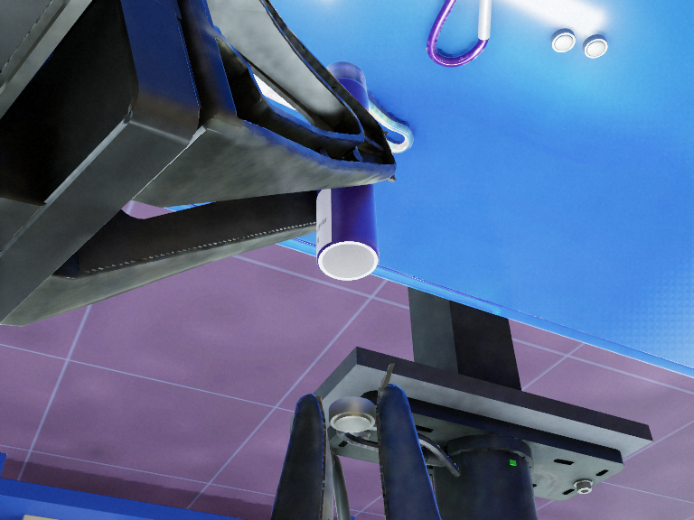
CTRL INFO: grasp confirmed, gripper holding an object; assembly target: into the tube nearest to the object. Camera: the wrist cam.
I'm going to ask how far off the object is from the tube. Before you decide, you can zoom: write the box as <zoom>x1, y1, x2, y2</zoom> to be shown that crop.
<zoom>180, 180, 470, 470</zoom>
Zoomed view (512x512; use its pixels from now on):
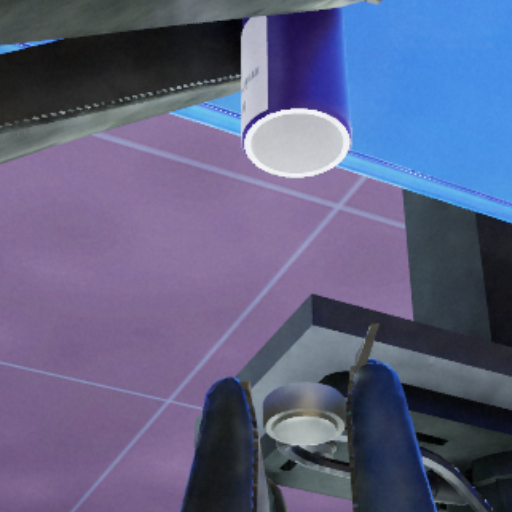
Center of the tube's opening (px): (297, 143)
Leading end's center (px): (304, 401)
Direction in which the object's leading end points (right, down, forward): [-0.02, -0.77, 0.64]
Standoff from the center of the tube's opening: 29.9 mm
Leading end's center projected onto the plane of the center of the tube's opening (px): (299, 178)

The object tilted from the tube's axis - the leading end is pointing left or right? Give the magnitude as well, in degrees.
0°

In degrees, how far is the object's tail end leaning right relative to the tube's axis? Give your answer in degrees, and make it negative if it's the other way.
0

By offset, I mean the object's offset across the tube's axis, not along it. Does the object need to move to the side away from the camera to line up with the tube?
No

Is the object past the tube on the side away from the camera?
Yes
